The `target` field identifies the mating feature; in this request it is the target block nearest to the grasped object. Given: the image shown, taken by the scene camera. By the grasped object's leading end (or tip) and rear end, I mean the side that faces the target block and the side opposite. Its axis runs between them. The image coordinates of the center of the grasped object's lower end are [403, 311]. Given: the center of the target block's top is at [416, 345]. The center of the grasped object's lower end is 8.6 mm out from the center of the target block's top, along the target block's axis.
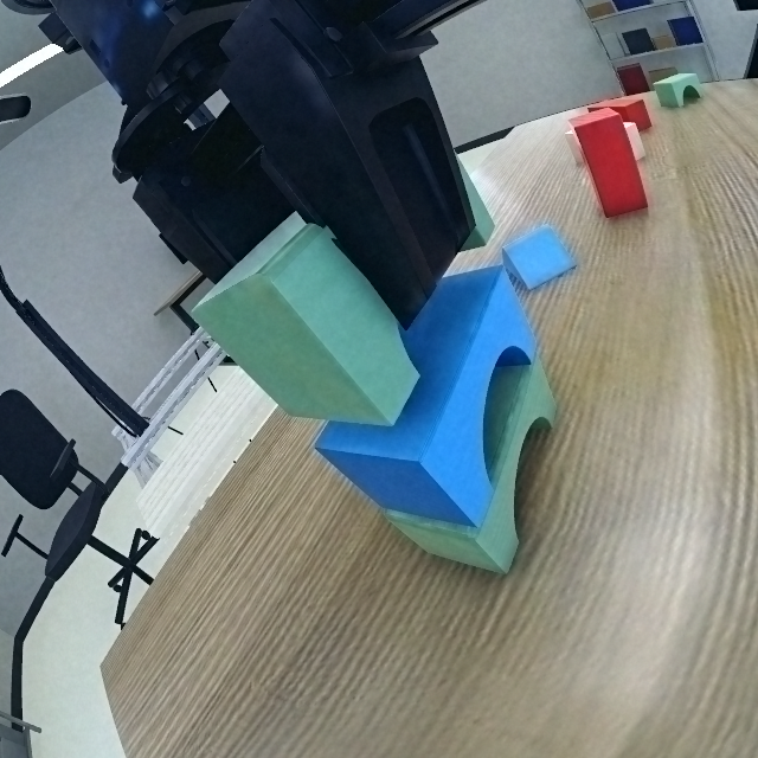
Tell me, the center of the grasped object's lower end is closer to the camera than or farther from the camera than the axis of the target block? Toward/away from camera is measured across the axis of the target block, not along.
Farther
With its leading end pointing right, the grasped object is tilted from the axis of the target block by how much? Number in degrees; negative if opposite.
1
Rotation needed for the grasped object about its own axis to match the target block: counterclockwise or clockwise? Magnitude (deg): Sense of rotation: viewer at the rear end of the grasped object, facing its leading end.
Counterclockwise, 2°
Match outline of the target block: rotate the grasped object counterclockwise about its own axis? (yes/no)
Yes
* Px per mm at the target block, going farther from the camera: 2.2
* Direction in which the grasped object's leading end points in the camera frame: [0.54, 0.66, 0.53]
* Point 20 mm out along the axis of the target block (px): [369, 276]
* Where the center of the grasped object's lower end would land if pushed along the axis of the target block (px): [421, 338]
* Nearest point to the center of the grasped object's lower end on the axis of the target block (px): [397, 317]
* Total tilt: 1°
